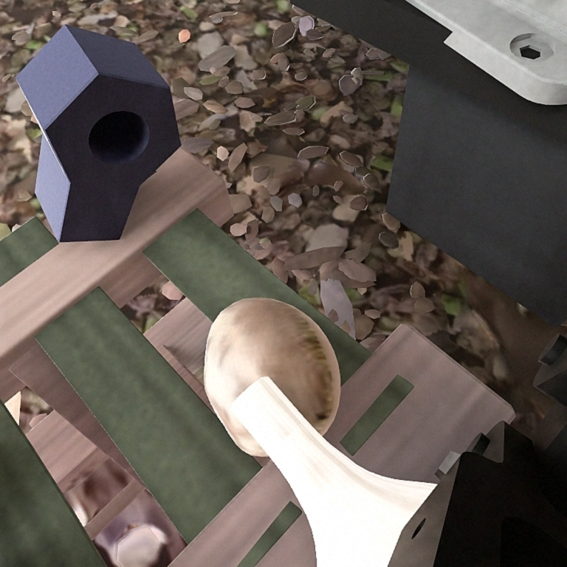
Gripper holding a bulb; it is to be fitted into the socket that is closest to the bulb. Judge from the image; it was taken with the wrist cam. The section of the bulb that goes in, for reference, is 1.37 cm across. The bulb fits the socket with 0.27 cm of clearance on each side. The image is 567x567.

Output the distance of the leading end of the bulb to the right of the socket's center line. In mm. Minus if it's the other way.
-6.9

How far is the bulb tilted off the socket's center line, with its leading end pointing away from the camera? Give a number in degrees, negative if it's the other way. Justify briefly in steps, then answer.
If it were straight, the bulb would be seen about 72° from end-on
It's seen about 83° from end-on
Its rear end leans 83 - 72 = 11° further from the camera, so its leading end points nearer to the camera
Answer: -11

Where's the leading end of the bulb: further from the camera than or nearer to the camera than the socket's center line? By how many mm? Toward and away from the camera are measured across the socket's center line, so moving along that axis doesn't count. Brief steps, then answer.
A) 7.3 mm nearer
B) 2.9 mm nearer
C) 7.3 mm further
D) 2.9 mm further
Leading end at x=247, y=390, socket at x=120, y=138
Gap along the axis ≈ 90.7 mm
Pushed straight in, it lands at x=104, y=156
Its miss has a component of 7.9 px further from the camera
Scale that way ≈ 2.68 px/mm
Offset = 7.9 / 2.68 = 2.9 mm
Answer: D
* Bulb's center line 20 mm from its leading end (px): x=307, y=460
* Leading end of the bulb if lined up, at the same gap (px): x=271, y=370
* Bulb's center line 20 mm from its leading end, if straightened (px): x=295, y=468
